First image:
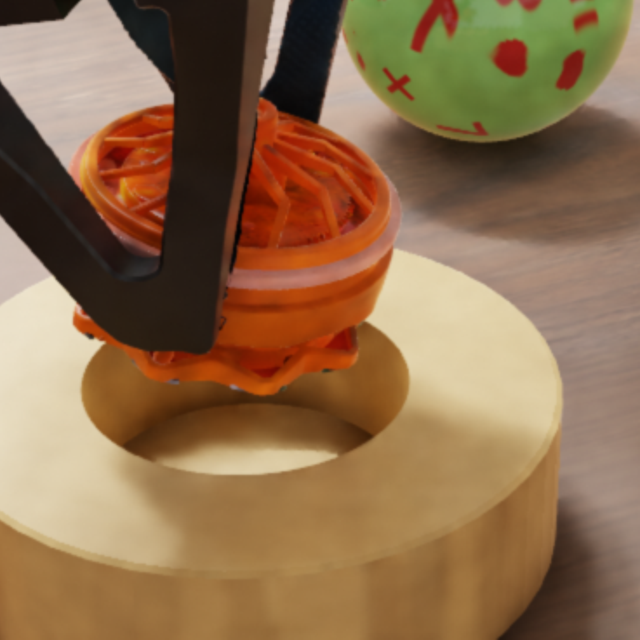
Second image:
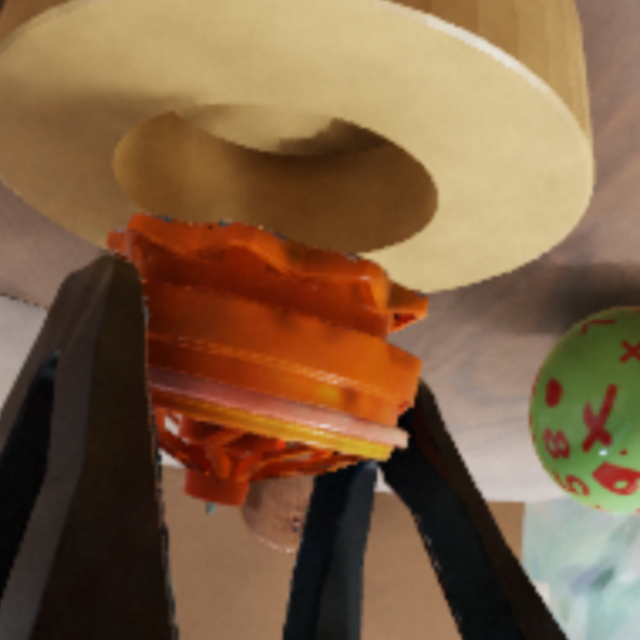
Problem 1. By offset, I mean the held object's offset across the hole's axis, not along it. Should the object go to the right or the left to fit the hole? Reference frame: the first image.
It should go to the right.
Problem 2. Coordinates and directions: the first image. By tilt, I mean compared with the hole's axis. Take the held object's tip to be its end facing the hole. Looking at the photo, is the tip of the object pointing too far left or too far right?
It's pointing too far left.
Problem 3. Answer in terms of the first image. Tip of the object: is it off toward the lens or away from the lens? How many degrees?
Away from the lens, 3°
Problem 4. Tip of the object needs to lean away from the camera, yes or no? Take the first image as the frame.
No
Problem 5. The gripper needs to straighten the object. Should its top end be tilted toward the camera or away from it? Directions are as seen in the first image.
away
